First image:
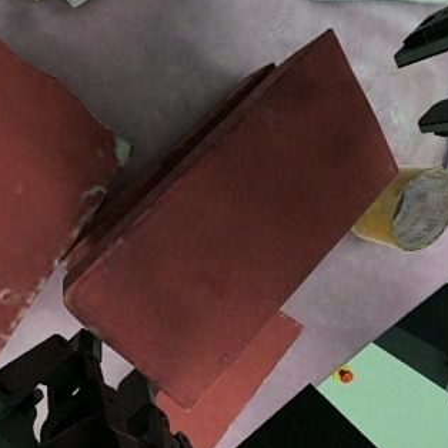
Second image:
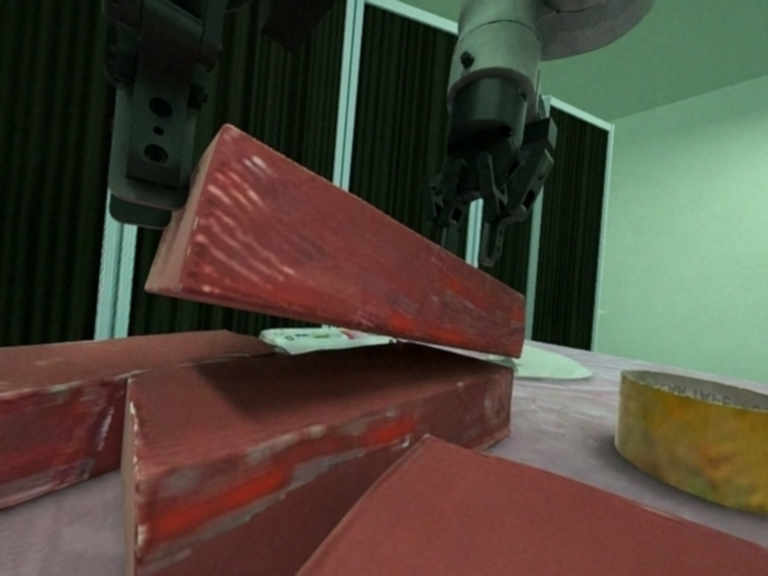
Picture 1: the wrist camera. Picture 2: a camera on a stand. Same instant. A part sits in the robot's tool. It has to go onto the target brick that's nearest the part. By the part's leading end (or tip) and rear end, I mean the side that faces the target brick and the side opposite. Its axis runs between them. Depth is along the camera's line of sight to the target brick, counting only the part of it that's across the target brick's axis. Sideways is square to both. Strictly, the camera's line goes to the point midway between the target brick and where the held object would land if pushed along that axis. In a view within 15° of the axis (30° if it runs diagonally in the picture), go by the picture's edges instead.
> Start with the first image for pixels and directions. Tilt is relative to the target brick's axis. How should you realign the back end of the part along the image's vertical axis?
Tilt it down
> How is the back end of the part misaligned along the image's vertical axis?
Tilted up
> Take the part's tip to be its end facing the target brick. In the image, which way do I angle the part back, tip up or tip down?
Tip up
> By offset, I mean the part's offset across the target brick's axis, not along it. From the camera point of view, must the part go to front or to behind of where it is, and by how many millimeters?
To front, 6 mm
